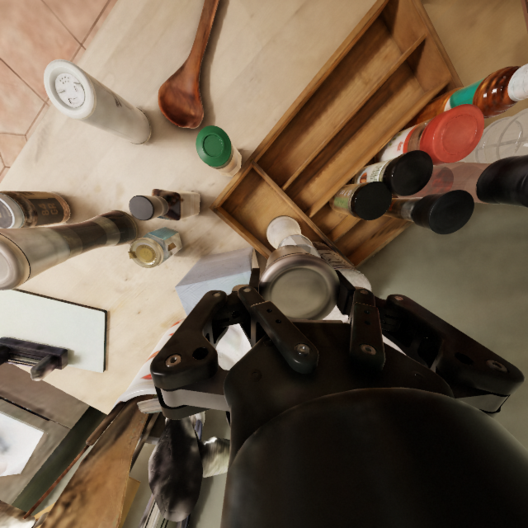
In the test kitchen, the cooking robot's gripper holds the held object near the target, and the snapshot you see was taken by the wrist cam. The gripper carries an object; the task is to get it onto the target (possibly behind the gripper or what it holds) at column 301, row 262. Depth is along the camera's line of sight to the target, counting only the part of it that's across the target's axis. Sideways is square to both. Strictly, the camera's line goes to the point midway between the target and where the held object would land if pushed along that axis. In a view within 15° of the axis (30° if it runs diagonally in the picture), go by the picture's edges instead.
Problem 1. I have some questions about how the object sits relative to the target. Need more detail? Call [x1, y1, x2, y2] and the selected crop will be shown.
[240, 210, 350, 320]
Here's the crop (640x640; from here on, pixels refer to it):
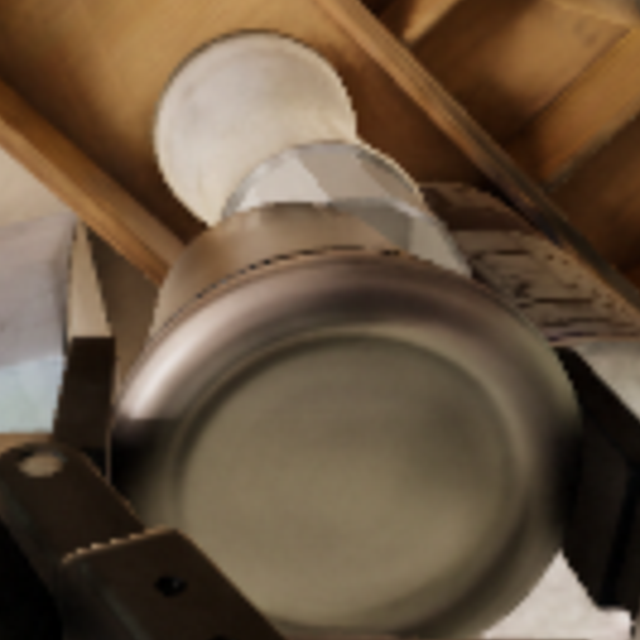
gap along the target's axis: 3.9 mm

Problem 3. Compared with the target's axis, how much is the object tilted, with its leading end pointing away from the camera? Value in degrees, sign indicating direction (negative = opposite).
1

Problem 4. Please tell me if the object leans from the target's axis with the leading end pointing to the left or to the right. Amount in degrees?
right, 1 deg
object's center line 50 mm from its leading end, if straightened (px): (338, 456)
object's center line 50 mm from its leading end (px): (331, 456)

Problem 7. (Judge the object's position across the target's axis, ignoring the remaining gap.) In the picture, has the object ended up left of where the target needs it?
Yes

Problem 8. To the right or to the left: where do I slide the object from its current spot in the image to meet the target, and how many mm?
To the right, 13.7 mm
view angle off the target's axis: 24 deg
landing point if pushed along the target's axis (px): (282, 319)
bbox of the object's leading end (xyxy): [154, 200, 416, 442]
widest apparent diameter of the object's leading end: 264 px
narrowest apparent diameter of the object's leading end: 240 px
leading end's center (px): (285, 326)
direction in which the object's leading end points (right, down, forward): [0.00, -0.35, 0.94]
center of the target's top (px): (358, 306)
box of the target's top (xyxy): [246, 196, 471, 408]
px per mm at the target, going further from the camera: 4.9
